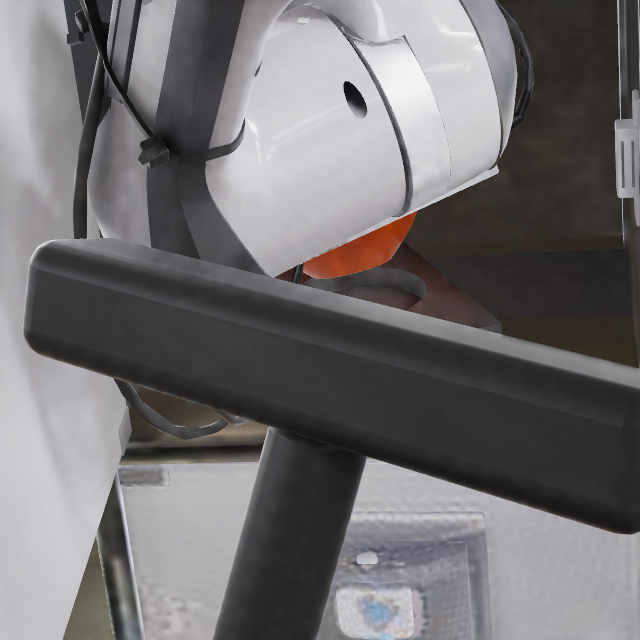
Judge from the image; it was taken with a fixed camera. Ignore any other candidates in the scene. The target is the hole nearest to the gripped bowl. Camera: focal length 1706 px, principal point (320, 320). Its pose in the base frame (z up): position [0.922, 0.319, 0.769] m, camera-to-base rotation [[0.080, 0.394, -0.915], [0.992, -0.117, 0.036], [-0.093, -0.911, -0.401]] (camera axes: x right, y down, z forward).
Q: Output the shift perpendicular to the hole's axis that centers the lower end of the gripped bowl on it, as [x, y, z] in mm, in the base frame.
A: [10.8, 1.2, 0.0]

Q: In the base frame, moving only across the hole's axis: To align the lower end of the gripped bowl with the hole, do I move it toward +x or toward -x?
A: +x

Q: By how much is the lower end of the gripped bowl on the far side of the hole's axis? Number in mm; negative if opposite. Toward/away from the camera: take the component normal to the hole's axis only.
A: +10.7

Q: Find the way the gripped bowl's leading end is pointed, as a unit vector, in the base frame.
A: [0.24, 0.14, -0.96]

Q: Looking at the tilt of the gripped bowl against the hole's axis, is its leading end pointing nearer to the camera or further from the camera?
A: nearer

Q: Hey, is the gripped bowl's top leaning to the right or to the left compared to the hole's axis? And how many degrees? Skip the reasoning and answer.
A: 9° left

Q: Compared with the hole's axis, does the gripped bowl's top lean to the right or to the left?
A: left

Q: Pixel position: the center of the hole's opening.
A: (358, 292)

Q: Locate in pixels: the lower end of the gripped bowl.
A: (352, 267)

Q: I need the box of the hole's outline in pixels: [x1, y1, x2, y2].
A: [289, 266, 426, 321]

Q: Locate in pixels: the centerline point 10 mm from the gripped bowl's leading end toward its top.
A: (348, 251)

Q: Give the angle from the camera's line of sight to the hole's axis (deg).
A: 67

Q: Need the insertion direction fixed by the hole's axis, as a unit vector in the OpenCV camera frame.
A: [0.09, 0.91, 0.40]

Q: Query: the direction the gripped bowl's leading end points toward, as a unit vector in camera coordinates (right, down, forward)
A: [0.25, 0.95, 0.17]

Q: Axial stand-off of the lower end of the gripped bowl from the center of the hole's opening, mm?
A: 11.7 mm

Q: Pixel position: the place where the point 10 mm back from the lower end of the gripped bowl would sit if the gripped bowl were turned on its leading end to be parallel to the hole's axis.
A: (350, 252)

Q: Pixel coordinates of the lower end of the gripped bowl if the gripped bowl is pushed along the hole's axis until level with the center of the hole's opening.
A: (354, 286)
